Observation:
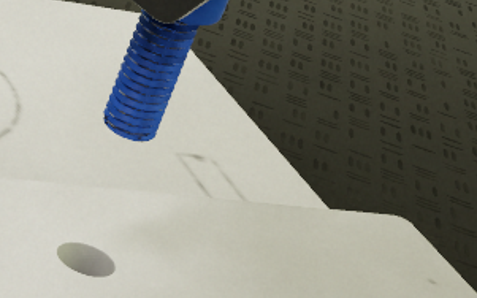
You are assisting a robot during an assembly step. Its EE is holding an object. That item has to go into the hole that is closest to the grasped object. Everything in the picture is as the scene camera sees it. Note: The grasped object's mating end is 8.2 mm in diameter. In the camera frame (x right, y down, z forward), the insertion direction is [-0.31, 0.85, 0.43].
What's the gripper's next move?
Swing the object's top 4° away from the camera, pivoting on its leading end. Shift the object 0.9 mm right and 1.4 mm toward the camera. Then guide it straight in.

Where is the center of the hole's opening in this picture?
(86, 258)

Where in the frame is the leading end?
(128, 125)

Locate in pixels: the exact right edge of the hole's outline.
(114, 269)

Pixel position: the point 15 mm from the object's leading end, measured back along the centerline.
(163, 35)

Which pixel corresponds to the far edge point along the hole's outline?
(91, 245)

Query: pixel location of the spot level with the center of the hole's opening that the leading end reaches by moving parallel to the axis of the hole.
(82, 252)

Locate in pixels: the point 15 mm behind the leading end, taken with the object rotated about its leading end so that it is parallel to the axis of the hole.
(162, 32)
